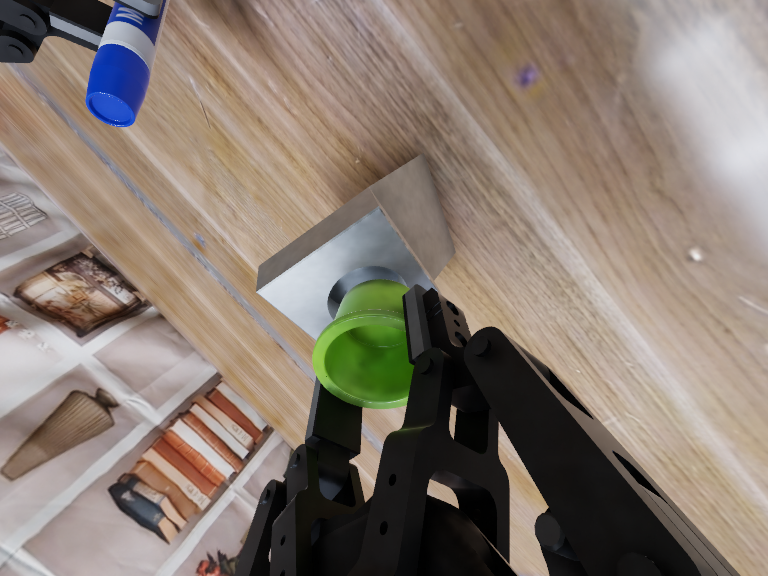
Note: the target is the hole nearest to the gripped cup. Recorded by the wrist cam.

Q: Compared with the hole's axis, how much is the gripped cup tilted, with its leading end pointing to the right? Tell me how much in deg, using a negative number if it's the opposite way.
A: 14
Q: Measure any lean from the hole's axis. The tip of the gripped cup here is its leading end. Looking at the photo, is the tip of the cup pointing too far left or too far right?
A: It's pointing too far right.
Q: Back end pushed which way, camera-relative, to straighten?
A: Away from the camera.
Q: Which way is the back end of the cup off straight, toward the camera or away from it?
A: Toward the camera, by 8°.
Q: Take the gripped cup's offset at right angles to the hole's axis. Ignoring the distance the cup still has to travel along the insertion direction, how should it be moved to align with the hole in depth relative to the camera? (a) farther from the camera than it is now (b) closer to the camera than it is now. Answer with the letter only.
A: a
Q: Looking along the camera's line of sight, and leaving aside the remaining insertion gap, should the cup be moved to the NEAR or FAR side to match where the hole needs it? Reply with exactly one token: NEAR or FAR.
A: FAR
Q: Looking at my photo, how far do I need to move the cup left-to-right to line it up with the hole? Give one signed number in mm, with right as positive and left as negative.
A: -4 mm
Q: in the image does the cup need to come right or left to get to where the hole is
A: left
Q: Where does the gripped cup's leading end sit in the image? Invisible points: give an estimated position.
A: x=381, y=314
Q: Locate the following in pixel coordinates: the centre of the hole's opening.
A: x=368, y=300
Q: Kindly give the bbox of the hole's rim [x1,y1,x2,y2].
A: [327, 266, 407, 331]
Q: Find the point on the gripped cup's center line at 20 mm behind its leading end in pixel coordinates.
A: x=379, y=342
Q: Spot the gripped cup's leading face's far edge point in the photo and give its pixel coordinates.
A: x=390, y=345
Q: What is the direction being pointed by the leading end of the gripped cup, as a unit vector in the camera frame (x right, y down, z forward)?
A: [0.05, -0.54, 0.84]
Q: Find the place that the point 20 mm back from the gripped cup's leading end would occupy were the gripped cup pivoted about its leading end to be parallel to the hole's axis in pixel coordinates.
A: x=391, y=343
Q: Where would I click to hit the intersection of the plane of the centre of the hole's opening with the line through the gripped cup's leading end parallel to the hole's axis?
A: x=373, y=289
